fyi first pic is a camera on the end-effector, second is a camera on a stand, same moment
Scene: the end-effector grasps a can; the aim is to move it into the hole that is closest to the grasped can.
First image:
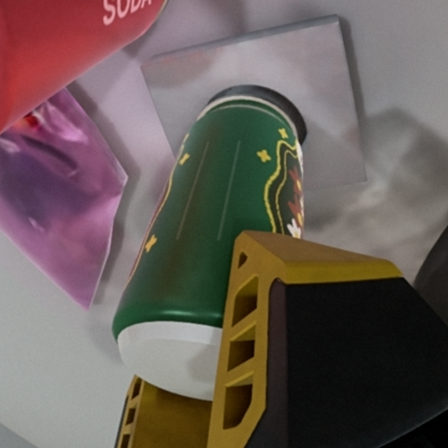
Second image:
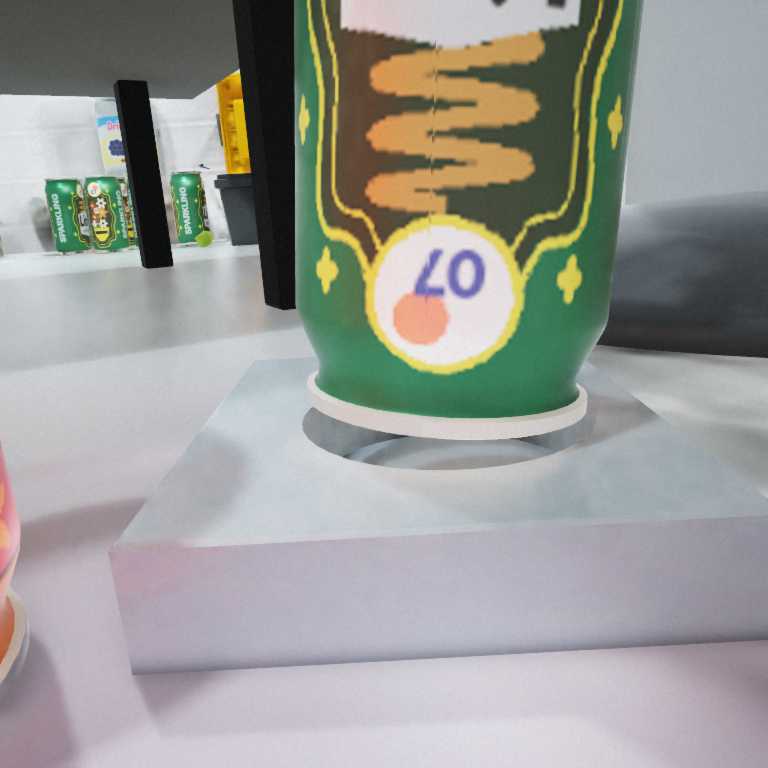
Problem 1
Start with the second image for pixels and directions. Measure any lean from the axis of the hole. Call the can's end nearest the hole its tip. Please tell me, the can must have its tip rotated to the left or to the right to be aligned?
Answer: To the right.

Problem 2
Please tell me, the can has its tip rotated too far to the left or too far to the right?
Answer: Too far to the left.

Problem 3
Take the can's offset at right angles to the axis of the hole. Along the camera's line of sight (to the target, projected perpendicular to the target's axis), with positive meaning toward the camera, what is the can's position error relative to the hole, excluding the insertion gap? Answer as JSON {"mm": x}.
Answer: {"mm": 3}

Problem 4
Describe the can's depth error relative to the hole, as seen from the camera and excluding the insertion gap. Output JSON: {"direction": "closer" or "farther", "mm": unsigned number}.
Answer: {"direction": "closer", "mm": 3}

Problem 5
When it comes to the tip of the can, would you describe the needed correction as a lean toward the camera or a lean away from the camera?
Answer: Away

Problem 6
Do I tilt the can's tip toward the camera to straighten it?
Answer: No.

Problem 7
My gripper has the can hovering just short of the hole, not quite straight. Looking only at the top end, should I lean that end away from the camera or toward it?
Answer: Toward the camera.
